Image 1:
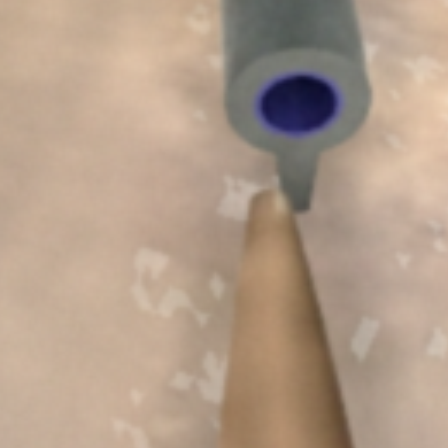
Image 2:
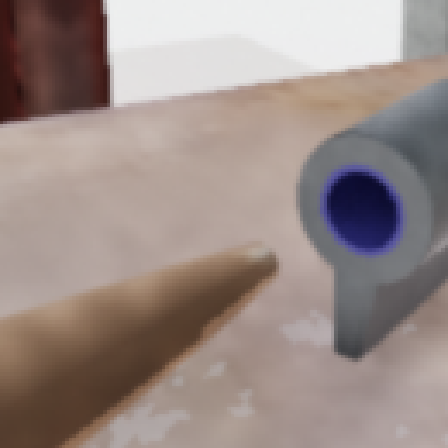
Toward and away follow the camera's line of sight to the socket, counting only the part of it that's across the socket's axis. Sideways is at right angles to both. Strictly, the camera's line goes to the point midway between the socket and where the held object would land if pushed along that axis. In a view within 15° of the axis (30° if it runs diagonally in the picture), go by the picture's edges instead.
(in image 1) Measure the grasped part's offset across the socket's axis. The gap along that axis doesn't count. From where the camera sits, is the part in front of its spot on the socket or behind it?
behind
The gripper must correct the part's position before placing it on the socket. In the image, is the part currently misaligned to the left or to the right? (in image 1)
To the left
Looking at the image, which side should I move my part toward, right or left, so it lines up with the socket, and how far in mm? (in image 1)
Right, 6 mm
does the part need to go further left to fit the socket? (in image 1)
no
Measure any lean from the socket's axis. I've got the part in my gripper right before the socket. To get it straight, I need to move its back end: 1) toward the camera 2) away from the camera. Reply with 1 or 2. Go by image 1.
2
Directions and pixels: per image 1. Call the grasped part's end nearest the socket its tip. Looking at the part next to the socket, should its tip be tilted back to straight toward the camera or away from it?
Its tip should be tilted back toward the camera.
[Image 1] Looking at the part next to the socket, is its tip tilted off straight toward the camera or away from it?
Its tip is tilted off away from the camera.
